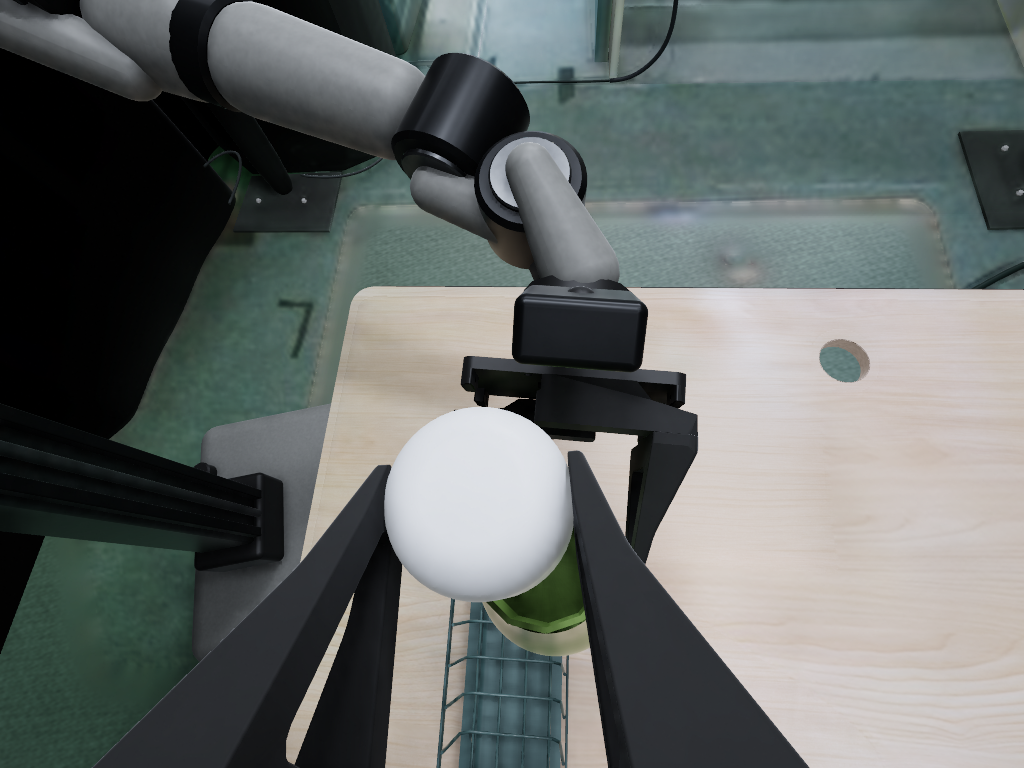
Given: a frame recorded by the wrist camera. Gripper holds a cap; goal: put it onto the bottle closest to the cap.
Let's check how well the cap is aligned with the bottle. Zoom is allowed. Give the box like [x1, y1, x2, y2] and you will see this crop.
[310, 380, 690, 760]
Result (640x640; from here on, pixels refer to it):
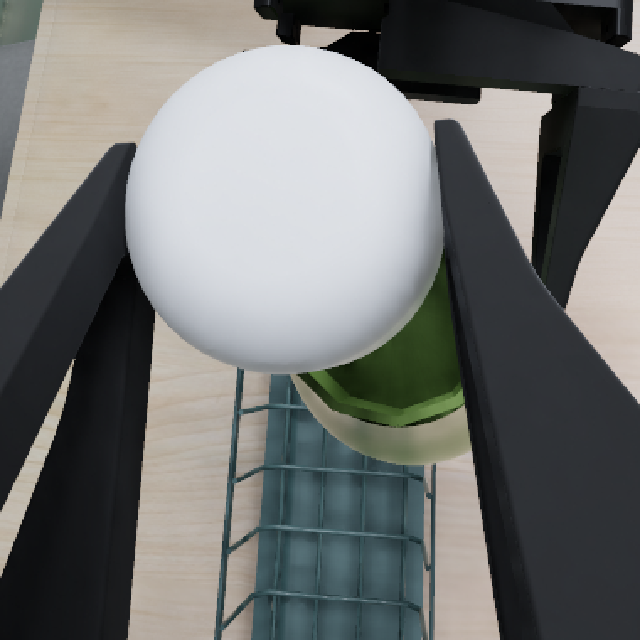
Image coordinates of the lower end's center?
[304, 219]
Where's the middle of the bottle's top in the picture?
[389, 292]
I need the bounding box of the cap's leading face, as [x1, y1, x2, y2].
[167, 84, 444, 370]
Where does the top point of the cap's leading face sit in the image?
[306, 84]
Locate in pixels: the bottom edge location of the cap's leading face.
[302, 370]
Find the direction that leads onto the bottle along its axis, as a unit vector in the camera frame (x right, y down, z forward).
[0.09, 0.36, 0.93]
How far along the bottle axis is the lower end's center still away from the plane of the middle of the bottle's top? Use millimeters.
Unclear from nearly end-on: about 0 to 14 mm. A look from the side would help.
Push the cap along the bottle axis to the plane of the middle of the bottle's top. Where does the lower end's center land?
[308, 224]
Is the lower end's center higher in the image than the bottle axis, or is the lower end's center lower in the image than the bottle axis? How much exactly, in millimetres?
10.6 mm higher
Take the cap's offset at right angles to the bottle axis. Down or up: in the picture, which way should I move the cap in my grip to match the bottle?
down
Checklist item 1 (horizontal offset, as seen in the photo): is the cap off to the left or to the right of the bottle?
Left
